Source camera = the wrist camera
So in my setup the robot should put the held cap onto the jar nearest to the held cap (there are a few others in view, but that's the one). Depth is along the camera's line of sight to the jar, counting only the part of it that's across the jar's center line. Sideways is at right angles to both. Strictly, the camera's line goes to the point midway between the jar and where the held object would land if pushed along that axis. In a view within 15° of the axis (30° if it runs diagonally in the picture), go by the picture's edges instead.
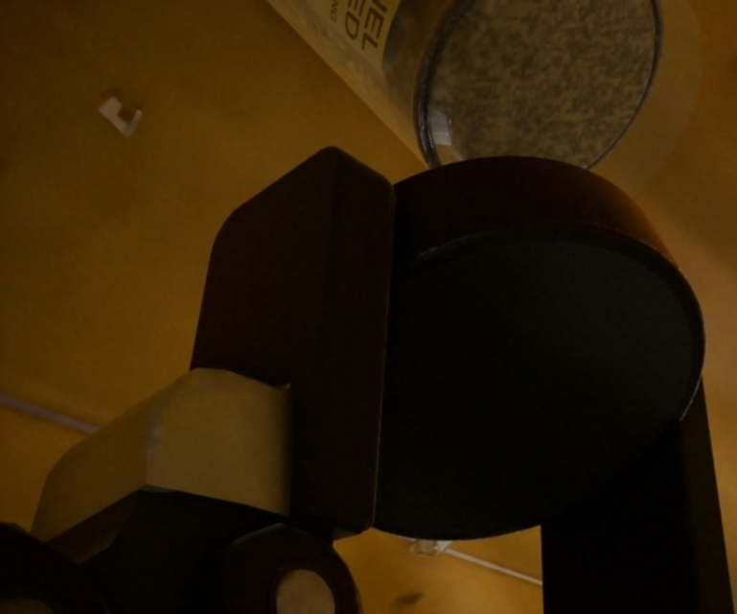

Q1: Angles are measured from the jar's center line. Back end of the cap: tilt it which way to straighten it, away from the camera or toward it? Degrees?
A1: Away from the camera, 12°
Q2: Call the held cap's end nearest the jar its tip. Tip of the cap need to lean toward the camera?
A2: Yes
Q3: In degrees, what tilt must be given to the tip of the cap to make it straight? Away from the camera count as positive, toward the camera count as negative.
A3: -12°
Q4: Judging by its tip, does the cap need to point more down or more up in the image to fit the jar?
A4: down
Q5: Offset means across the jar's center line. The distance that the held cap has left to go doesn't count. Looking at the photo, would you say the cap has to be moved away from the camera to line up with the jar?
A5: Yes
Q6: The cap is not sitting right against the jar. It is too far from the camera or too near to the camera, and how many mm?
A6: Too near to the camera, by 18.9 mm.
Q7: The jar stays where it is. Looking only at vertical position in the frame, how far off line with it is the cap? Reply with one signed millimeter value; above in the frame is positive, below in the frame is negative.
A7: -28.7 mm
